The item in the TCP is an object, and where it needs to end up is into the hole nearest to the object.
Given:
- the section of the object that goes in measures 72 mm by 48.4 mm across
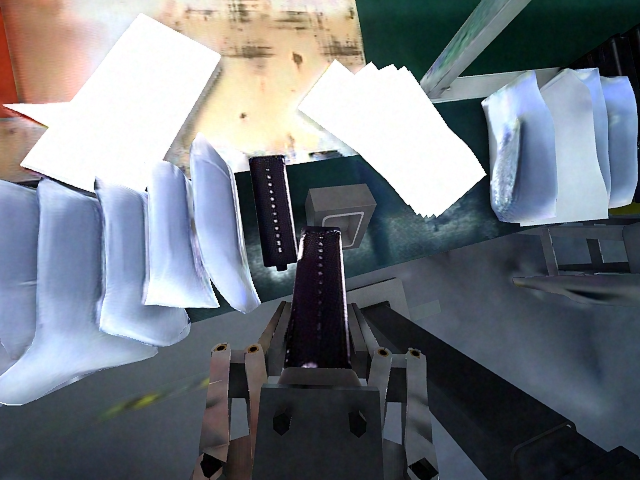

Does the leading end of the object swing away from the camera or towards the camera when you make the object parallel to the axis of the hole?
towards
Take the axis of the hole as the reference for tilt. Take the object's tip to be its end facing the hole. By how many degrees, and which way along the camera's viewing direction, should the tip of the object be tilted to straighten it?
13° toward the camera
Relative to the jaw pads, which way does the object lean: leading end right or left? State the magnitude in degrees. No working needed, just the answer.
0°
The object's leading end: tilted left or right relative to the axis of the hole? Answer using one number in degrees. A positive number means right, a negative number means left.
+10
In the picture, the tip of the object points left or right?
right
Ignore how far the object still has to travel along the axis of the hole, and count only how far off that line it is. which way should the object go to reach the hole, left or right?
right
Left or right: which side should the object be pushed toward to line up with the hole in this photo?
right
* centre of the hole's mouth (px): (339, 233)
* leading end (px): (320, 245)
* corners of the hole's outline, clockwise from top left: (324, 218), (362, 213), (351, 245), (321, 249)
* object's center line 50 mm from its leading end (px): (319, 276)
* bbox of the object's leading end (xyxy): [301, 225, 340, 261]
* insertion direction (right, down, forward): [-0.20, -0.81, 0.55]
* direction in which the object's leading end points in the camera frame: [0.02, -0.71, 0.71]
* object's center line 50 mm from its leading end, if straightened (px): (328, 279)
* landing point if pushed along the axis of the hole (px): (318, 237)
